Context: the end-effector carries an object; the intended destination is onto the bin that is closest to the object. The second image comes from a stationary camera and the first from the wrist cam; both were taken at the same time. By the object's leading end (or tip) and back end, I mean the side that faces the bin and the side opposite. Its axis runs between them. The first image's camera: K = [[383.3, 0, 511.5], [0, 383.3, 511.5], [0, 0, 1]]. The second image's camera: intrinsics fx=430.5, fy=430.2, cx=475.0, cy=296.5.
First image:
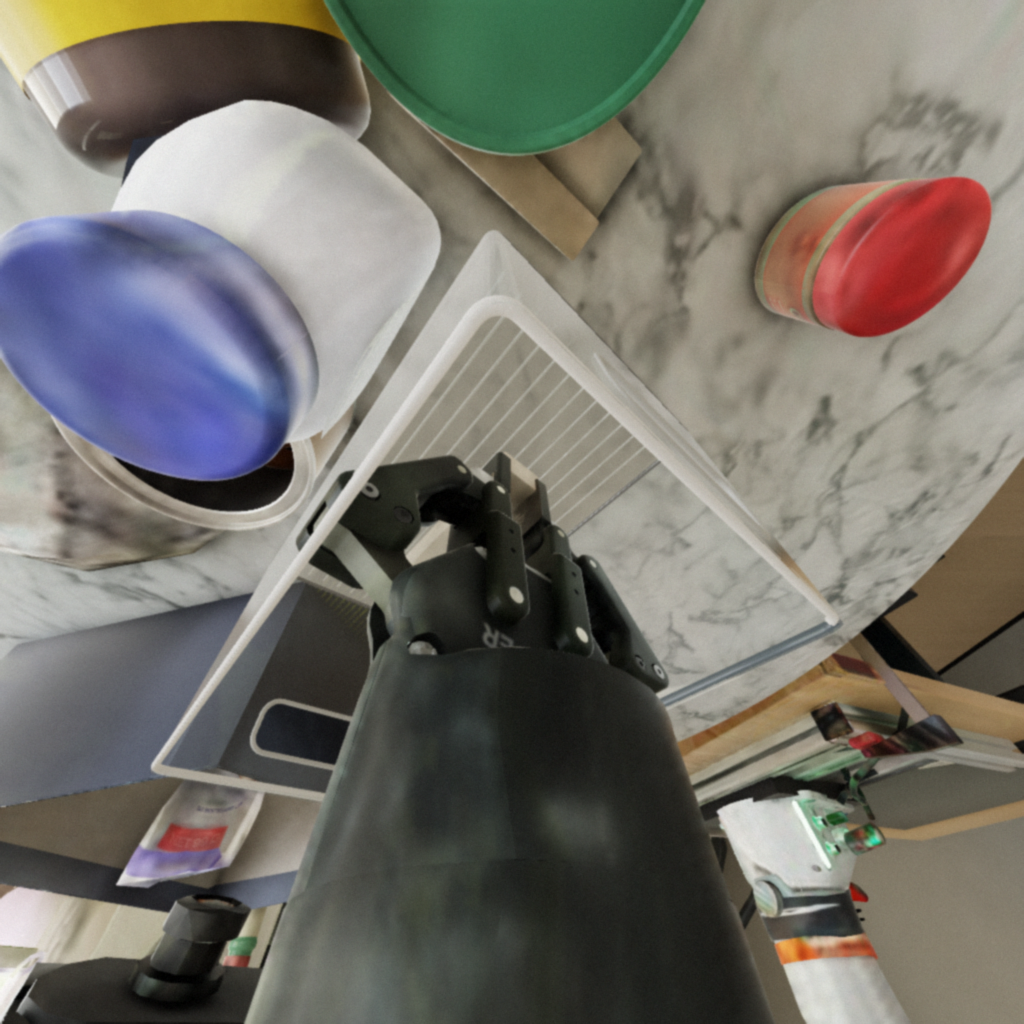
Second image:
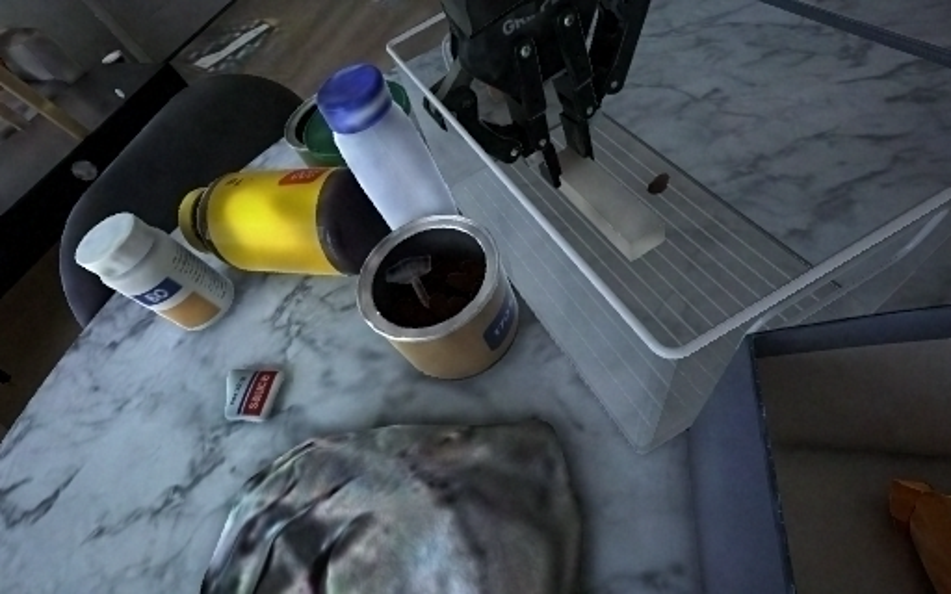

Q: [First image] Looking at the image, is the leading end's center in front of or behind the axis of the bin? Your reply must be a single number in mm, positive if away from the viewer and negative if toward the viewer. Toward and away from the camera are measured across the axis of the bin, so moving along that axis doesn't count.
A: -7.5
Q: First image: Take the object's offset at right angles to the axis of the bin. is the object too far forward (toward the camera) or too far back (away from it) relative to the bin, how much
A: too far forward, 7.5 mm
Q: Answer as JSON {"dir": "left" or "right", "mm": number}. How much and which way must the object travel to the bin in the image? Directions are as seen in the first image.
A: {"dir": "left", "mm": 5.9}
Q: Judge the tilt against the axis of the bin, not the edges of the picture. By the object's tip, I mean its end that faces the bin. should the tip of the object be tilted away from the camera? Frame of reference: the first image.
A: no
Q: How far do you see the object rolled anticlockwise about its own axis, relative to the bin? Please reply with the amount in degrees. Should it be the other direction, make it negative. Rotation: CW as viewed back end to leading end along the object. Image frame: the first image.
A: -1
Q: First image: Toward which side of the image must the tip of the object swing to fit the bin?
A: Left
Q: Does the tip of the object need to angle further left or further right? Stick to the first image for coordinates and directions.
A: Further left
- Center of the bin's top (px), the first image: (458, 507)
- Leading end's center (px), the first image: (467, 519)
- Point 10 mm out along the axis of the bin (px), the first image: (457, 517)
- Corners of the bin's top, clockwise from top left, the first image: (491, 222), (695, 433), (442, 638), (266, 567)
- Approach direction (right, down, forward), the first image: [-0.04, -0.63, 0.78]
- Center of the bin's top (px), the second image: (609, 235)
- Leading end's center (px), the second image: (601, 207)
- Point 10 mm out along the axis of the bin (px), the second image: (608, 225)
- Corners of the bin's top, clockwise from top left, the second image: (444, 188), (591, 103), (876, 311), (639, 458)
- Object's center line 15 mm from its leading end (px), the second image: (598, 191)
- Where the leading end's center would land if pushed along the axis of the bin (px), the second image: (601, 226)
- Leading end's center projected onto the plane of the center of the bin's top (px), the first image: (468, 498)
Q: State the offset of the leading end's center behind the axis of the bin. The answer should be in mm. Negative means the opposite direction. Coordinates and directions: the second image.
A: 8.4
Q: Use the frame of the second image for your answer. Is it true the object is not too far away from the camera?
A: No
